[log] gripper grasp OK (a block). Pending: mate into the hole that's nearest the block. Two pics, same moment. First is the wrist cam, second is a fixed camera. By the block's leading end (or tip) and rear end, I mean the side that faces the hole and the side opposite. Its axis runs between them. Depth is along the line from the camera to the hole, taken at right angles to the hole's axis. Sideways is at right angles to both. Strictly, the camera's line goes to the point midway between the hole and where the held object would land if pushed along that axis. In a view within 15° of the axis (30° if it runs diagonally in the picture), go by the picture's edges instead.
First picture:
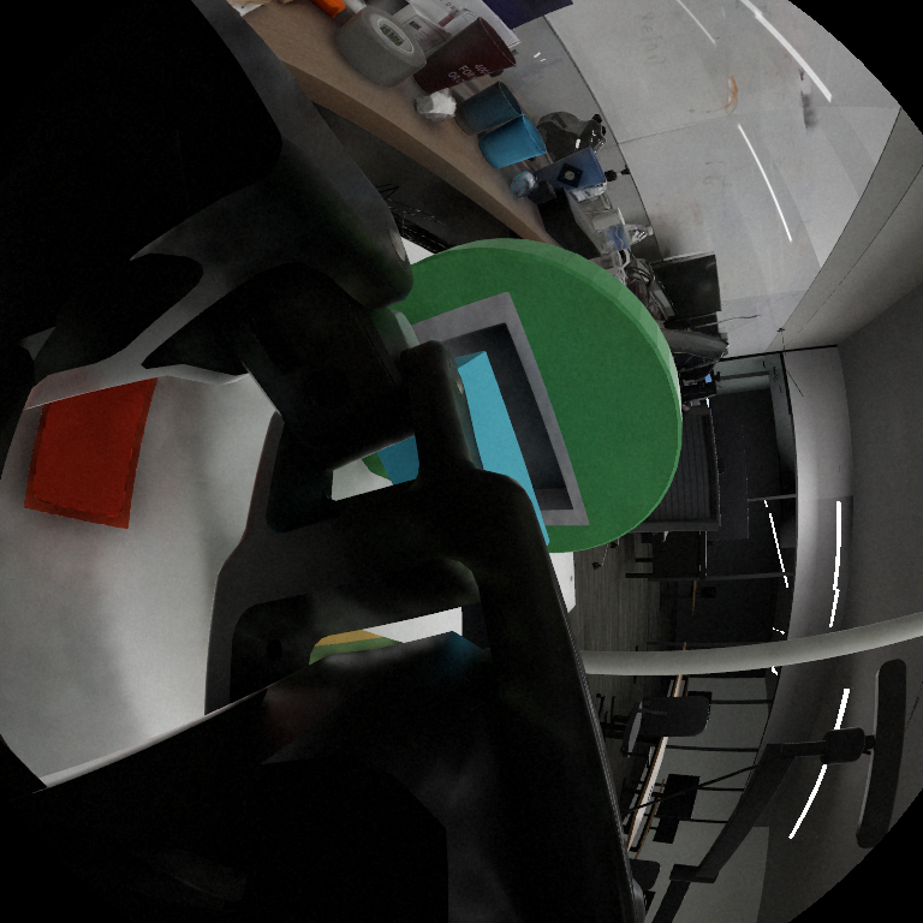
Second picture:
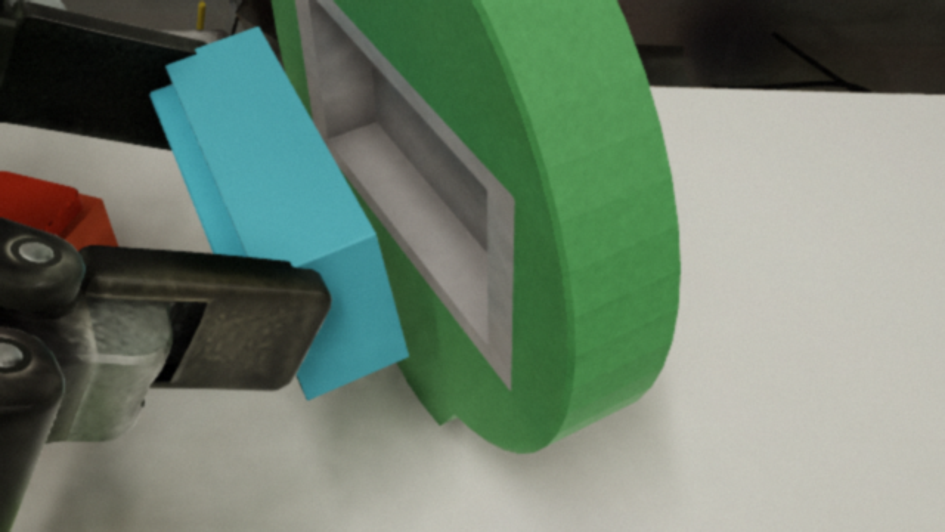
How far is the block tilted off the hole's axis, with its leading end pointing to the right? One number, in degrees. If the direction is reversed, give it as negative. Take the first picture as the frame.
8.7
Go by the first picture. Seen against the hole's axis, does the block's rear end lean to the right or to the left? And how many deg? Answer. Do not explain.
8.7° left
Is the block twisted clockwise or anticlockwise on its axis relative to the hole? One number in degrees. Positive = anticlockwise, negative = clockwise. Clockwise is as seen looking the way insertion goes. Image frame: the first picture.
0.0
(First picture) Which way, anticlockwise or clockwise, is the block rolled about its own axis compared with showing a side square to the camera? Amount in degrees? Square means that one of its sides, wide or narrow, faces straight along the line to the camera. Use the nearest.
33.0° clockwise
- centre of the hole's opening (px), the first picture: (493, 433)
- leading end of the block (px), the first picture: (478, 457)
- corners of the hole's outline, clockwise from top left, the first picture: (405, 353), (505, 322), (573, 509), (484, 510)
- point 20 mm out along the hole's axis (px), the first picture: (468, 471)
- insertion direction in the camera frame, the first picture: [0.42, -0.60, 0.67]
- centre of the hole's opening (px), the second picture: (393, 160)
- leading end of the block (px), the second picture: (330, 184)
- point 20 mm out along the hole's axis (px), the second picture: (295, 197)
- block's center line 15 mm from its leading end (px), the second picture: (253, 214)
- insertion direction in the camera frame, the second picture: [0.87, -0.36, 0.34]
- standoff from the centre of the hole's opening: 13.0 mm
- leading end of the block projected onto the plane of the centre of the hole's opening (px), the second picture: (394, 160)
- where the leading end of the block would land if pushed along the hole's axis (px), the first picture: (494, 434)
